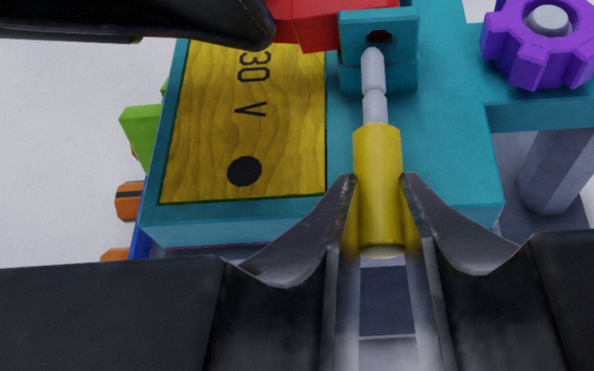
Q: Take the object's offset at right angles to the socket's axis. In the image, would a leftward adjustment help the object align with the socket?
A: No
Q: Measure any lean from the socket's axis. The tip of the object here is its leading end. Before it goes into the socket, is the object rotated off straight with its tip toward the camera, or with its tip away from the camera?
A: It's rotated with its tip toward the camera.
